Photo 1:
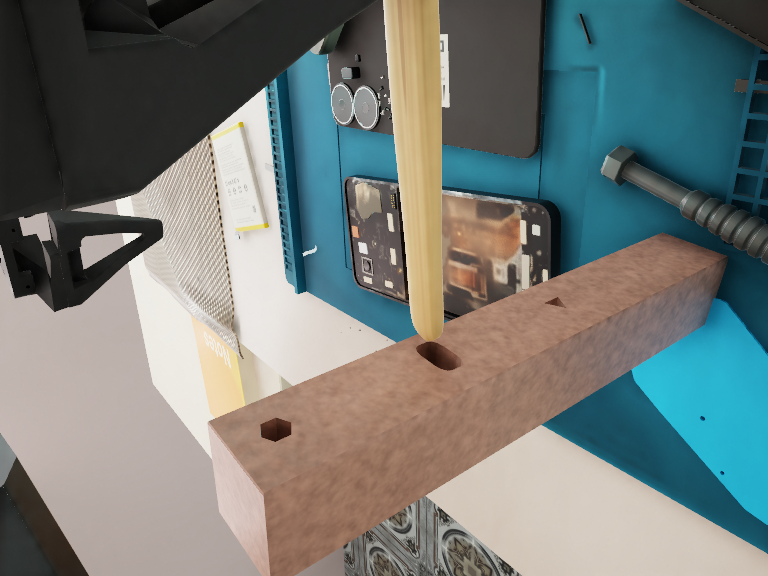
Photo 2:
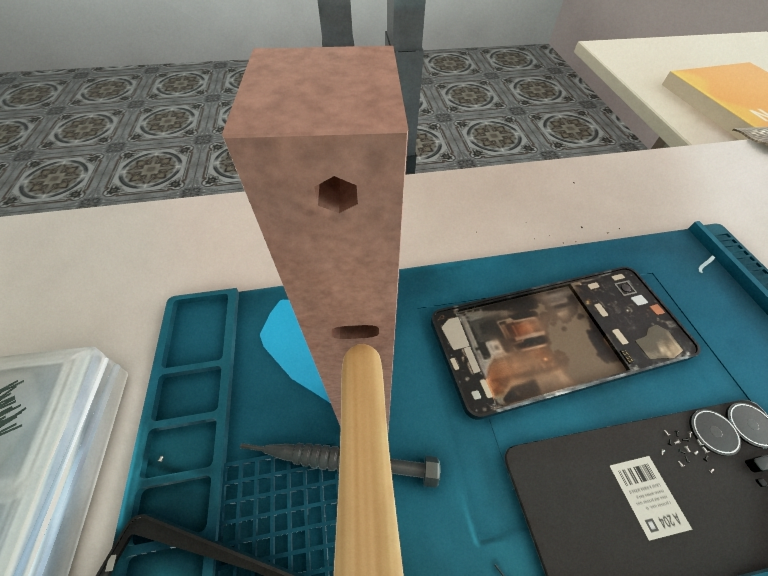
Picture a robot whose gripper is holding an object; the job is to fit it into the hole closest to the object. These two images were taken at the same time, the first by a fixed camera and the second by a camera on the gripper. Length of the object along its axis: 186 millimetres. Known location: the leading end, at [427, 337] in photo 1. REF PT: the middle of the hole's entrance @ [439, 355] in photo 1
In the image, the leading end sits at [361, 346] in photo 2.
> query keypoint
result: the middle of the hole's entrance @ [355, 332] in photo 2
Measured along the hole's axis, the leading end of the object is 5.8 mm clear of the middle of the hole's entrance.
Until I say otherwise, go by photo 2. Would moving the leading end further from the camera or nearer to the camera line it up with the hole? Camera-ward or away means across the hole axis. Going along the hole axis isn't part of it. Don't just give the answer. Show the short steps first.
Photo 2: leading end at [361, 346], hole at [355, 332]
Photo 1: leading end at [427, 337], hole at [439, 355]
Let g be the gap along the axis, d the offset away from photo 2's camera, and s the offset to the right in photo 2
s ≈ 1.6 mm
In photo 2 it looks 3.7 mm out along the axis: 0.89 g + 0.47 d = 3.7
In photo 1 it looks -3.3 mm across the axis (right is positive): 0.73 d - 0.68 s = -3.3
Solving: g = 5.8 mm, d = -3.0 mm
Answer: further
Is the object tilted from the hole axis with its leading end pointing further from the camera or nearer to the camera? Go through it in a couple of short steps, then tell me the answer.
If it were straight, the object would be seen about 65° from end-on
It's seen about 57° from end-on
Its back end leans 65 - 57 = 8° nearer to the camera, so its leading end points further from the camera
Answer: further
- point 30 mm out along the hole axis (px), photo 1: [448, 251]
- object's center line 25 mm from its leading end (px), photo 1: [423, 253]
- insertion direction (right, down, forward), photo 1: [-0.03, 0.88, 0.48]
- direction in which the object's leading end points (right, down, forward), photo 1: [0.08, 0.83, 0.55]
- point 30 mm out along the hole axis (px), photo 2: [356, 448]
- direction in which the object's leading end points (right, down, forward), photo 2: [-0.07, -0.73, 0.68]
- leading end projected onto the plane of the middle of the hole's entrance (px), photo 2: [360, 326]
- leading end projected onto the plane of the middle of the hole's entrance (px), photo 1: [426, 356]
